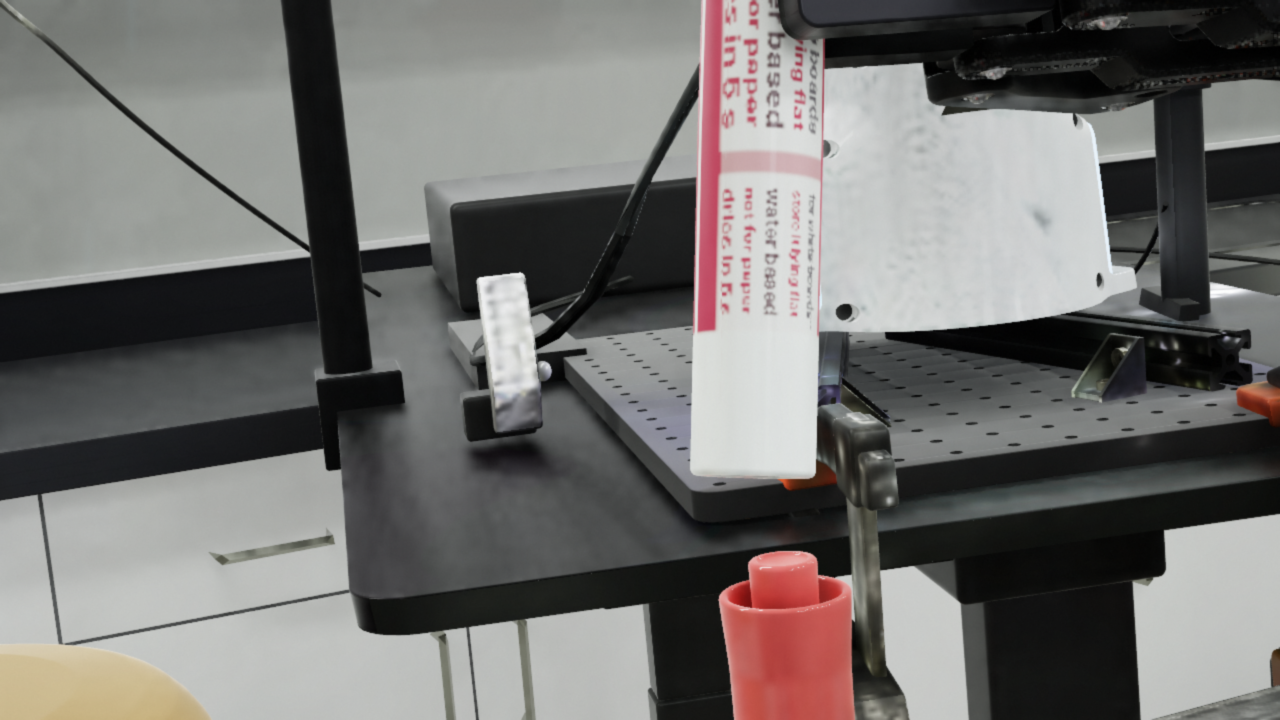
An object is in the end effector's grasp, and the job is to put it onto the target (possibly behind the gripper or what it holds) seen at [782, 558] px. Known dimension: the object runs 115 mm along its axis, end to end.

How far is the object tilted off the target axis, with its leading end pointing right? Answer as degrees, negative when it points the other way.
-6

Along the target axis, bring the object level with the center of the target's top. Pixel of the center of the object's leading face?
[760, 575]

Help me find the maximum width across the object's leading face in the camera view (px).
125

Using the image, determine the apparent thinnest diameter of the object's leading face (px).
3

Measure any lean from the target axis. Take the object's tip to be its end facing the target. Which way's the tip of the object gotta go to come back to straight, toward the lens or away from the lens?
Away

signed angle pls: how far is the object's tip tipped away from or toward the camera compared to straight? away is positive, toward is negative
-14°

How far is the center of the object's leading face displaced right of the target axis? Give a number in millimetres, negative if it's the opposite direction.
-3.2

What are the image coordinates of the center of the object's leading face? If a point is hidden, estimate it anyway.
[752, 477]

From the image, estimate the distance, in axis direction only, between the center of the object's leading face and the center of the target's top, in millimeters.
13.7

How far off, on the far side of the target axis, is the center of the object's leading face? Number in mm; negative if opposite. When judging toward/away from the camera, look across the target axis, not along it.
-7.8

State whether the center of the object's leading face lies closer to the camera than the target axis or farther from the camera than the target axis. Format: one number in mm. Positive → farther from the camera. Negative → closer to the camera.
-7.8

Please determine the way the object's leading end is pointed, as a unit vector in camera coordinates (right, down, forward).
[-0.03, 1.00, -0.09]
